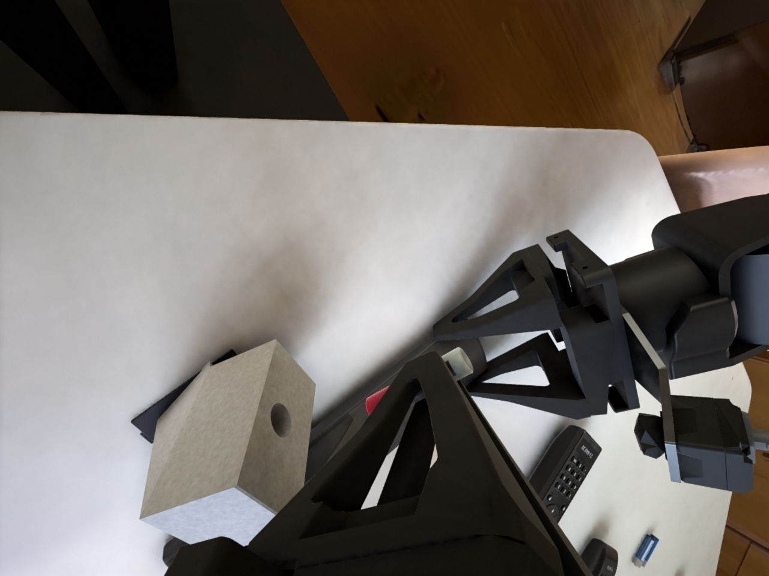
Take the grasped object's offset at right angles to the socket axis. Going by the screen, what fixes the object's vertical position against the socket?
Bring it higher
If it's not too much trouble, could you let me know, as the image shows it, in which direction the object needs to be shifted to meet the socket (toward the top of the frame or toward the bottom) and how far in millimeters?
Toward the top of the frame, 8.6 mm
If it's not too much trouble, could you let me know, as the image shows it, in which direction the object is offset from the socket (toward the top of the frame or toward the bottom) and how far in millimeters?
Toward the bottom of the frame, 8.6 mm
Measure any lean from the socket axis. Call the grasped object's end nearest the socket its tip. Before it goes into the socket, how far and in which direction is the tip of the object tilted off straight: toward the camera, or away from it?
8° away from the camera
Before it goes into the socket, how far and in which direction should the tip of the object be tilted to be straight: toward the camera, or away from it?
8° toward the camera
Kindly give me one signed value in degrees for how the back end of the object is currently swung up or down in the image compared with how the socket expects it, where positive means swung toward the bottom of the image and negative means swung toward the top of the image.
-8°
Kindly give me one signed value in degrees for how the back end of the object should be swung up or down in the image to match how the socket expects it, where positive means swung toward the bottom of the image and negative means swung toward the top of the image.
+8°
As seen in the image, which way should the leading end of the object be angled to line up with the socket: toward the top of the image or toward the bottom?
top
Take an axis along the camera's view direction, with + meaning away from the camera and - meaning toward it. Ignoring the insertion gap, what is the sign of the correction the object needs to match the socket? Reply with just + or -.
-
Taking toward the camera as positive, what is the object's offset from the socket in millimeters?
-7.1 mm
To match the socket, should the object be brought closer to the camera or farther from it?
Closer
